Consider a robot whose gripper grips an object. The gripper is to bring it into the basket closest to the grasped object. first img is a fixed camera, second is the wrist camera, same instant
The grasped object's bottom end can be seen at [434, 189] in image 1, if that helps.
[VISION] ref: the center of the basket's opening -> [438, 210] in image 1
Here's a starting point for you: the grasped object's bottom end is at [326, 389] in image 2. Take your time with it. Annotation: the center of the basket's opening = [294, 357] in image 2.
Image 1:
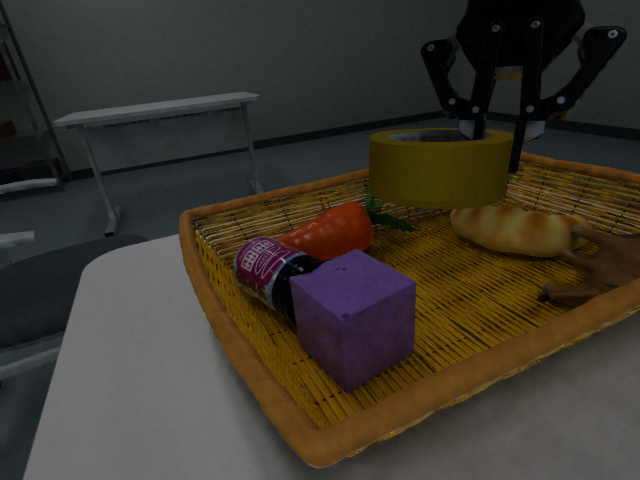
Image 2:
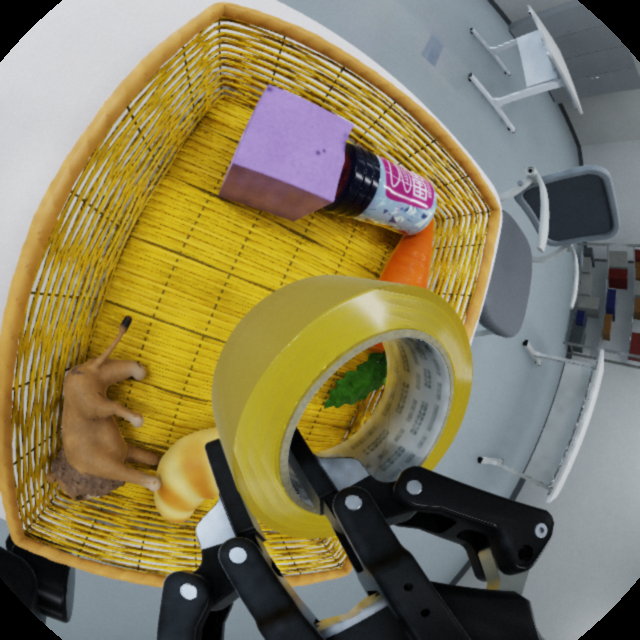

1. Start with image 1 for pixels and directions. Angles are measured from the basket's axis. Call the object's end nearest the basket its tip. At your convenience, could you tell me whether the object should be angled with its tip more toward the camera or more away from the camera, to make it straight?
Away
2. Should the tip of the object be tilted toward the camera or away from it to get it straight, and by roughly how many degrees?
Away from the camera, 5°
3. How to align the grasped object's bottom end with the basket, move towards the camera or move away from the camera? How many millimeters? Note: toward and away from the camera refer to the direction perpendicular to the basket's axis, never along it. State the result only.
towards, 19 mm
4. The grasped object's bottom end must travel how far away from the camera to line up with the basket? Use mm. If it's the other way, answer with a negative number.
-19
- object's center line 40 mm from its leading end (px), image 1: [437, 142]
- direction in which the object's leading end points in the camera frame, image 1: [0.04, 0.92, 0.38]
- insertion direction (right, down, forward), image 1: [0.09, 0.89, 0.44]
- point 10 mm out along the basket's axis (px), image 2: [302, 362]
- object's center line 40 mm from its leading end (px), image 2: [375, 429]
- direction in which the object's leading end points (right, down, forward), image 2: [-0.46, -0.20, 0.86]
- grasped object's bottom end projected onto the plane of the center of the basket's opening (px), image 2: [316, 382]
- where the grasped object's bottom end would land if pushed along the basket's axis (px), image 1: [433, 201]
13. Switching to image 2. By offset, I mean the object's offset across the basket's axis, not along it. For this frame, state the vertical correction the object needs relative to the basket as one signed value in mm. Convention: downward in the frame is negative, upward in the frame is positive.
+15 mm
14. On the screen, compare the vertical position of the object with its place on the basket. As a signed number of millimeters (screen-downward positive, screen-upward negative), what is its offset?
+15 mm
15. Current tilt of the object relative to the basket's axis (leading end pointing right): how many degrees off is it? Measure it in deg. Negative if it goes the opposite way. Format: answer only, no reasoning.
0
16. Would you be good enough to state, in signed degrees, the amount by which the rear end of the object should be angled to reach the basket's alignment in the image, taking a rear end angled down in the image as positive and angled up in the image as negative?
-5°
